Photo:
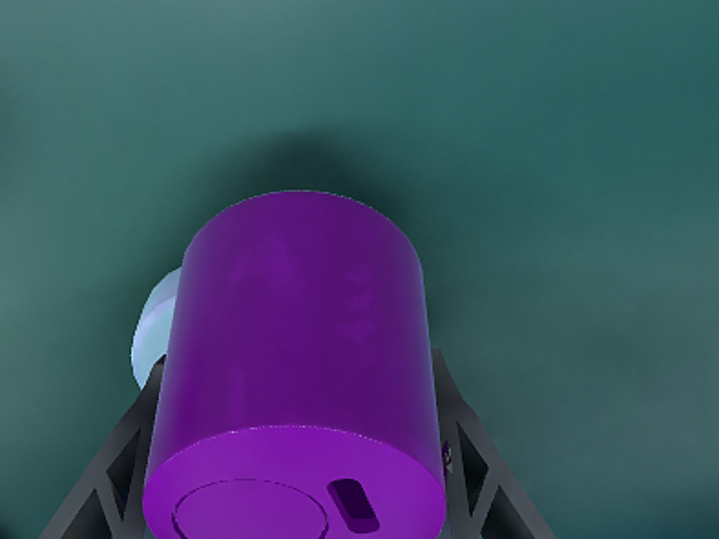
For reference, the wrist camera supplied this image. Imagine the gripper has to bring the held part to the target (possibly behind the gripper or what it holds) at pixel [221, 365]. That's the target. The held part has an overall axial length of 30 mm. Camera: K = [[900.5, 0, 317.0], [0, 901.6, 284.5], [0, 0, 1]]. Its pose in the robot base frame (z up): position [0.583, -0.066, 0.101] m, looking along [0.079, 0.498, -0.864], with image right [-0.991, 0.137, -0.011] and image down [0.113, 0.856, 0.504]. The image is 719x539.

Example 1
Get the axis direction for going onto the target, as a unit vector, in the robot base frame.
[0.00, 0.00, -1.00]

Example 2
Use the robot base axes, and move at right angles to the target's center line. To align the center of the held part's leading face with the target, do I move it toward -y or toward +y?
+y

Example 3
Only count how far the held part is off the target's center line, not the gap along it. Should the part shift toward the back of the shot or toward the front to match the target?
Toward the back

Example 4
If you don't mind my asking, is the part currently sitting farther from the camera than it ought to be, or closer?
closer

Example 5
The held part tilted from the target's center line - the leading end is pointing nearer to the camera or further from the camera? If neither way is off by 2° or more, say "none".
Nearer

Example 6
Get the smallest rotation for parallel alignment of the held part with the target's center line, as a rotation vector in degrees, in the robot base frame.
[14, -2, 0]

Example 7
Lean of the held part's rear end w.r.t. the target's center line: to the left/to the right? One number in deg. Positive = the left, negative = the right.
-2

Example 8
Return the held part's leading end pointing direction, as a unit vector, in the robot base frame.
[-0.03, -0.24, -0.97]

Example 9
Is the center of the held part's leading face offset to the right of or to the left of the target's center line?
Right

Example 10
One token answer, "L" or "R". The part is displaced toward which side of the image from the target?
R
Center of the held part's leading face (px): (301, 283)
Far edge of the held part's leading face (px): (288, 361)
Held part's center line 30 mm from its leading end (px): (294, 516)
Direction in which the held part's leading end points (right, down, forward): [0.01, -0.70, 0.71]
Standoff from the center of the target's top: 4.2 mm
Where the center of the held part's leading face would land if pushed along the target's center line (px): (302, 265)
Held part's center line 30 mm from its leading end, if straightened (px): (292, 460)
